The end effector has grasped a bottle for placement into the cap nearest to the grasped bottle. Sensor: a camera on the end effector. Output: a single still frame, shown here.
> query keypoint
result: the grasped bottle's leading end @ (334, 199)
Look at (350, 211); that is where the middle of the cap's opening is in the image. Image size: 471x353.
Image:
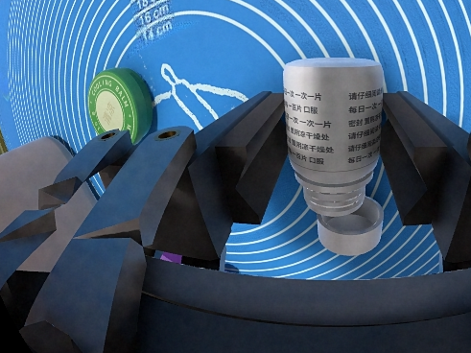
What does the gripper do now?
Move the bottle 7.2 mm right and 4.0 mm to the far side. Then guide it straight in.
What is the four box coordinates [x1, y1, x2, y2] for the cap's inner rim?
[320, 194, 379, 231]
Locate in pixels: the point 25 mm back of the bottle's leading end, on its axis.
(333, 146)
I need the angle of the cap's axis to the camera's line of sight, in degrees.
51 degrees
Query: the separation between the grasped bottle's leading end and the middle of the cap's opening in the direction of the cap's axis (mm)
10.1 mm
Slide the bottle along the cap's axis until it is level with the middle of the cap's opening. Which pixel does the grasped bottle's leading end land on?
(334, 216)
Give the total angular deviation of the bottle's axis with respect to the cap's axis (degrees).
1 degree
